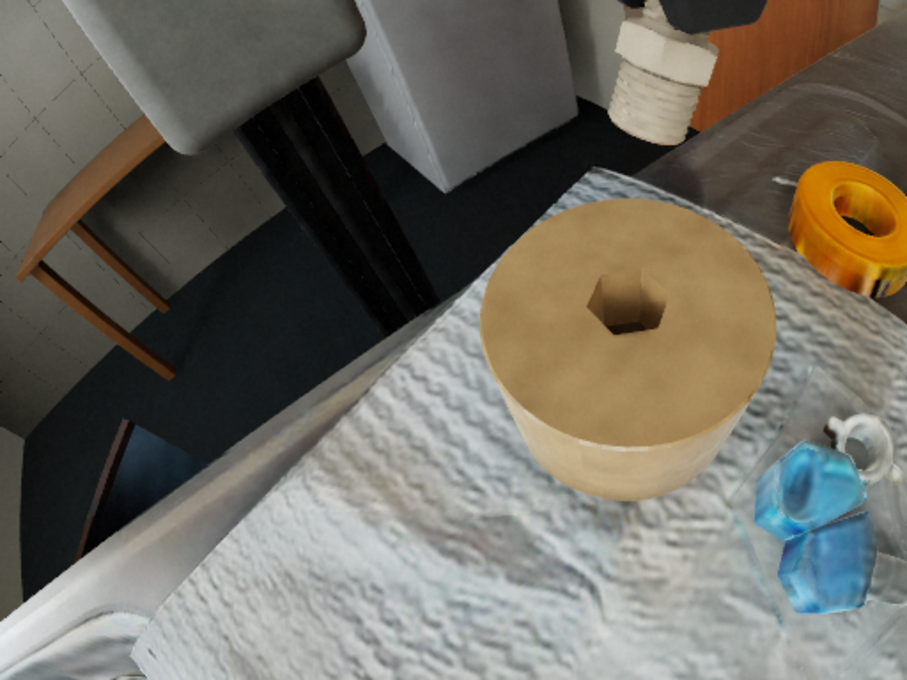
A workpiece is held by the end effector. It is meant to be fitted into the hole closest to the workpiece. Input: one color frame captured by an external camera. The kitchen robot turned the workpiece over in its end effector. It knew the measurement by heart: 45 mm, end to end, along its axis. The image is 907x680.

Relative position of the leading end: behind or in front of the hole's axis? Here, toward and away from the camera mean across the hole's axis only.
behind

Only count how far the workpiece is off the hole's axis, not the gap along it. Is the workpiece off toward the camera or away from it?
away

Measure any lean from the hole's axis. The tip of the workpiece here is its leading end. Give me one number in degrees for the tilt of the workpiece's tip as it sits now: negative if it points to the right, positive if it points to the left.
+18.7°

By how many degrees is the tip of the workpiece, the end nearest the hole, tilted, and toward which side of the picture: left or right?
18.7° to the left

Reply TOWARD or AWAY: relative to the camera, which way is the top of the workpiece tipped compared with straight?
AWAY

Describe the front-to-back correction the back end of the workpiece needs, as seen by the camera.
Leaning toward the camera

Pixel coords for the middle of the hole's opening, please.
(628, 300)

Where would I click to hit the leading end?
(645, 126)

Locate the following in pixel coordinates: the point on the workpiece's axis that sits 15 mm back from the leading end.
(670, 43)

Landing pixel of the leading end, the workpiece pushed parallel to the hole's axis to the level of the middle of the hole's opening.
(646, 260)

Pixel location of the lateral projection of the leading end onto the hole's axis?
(625, 165)
